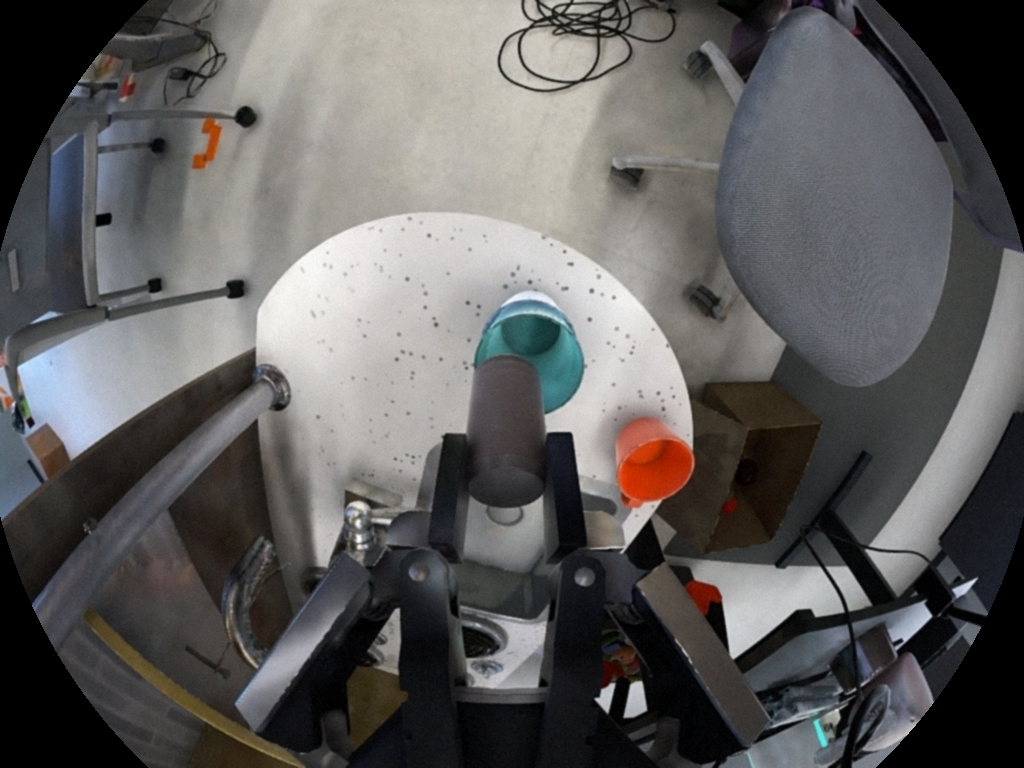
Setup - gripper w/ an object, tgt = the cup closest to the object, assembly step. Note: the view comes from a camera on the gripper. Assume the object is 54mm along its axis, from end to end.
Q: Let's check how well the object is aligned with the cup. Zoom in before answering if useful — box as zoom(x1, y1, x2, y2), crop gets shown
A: zoom(340, 280, 650, 590)
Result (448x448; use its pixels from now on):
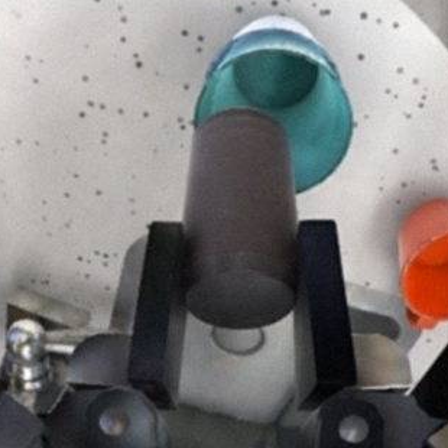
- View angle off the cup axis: 21°
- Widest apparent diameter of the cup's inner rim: 151 px
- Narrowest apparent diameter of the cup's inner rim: 139 px
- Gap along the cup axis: 9.5 mm
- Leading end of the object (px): (240, 139)
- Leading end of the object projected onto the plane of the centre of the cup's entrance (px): (242, 127)

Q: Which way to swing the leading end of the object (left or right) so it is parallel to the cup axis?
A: Right

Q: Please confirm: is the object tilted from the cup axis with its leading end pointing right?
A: No
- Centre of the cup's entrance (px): (273, 126)
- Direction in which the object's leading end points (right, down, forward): [-0.01, -0.66, 0.75]
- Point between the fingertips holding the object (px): (241, 246)

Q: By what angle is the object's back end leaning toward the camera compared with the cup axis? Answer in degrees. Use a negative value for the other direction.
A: -17

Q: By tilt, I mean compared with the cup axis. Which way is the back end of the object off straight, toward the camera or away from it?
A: Away from the camera, by 17°.

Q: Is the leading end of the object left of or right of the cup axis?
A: Left

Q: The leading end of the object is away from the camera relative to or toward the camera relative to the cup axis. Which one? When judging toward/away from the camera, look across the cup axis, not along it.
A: Away
